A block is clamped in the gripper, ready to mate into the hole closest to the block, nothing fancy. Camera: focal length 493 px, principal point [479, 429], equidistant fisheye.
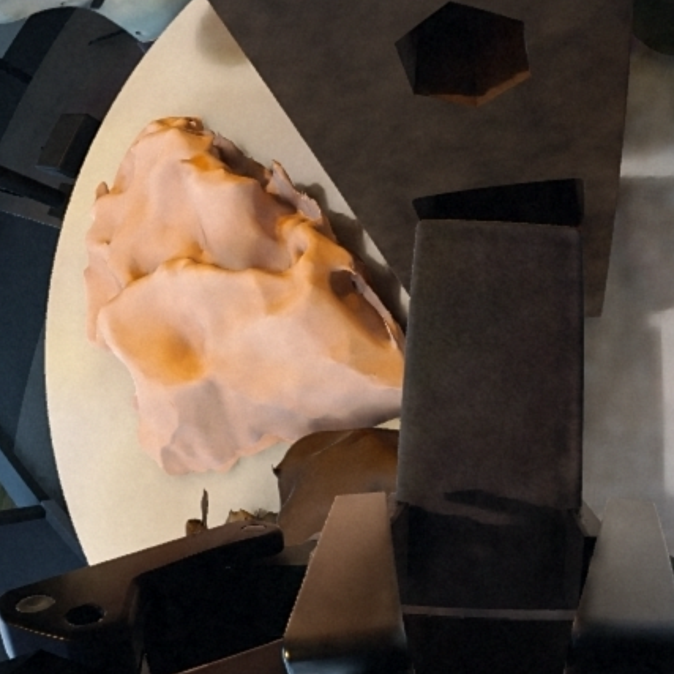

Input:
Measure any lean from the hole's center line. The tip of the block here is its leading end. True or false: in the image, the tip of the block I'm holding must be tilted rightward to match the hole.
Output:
False
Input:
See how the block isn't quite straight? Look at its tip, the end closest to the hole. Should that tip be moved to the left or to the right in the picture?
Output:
Left
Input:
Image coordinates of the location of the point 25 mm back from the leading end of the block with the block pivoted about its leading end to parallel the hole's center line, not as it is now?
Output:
[503, 309]
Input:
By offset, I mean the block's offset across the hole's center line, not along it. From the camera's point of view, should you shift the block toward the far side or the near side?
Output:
The near side
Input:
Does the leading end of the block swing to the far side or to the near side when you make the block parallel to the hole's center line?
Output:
Far side
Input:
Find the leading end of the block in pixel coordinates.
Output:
[498, 240]
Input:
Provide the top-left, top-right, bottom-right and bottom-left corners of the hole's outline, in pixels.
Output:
[409, 198], [585, 177], [583, 235], [435, 251]
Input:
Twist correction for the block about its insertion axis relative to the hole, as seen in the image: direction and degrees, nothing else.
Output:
counterclockwise 9.1°
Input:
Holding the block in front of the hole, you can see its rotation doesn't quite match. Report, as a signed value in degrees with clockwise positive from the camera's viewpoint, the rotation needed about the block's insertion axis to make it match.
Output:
-9.1 degrees
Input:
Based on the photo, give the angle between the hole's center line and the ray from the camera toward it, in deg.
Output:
53.4
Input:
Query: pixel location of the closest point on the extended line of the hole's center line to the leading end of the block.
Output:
[503, 226]
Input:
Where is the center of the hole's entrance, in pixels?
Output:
[502, 216]
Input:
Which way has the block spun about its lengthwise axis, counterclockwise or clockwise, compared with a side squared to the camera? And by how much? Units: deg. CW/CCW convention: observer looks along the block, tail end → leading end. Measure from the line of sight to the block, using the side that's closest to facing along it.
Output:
0.6° clockwise
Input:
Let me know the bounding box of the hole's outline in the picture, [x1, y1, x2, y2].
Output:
[409, 177, 585, 251]
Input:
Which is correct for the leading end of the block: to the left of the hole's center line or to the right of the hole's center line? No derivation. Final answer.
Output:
Left
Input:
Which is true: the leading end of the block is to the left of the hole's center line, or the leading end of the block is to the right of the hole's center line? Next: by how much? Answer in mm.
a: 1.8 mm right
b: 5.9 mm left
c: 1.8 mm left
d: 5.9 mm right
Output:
c
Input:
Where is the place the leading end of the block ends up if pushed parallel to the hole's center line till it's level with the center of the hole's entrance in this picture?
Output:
[498, 230]
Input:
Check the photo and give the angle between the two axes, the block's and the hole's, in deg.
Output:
8.3
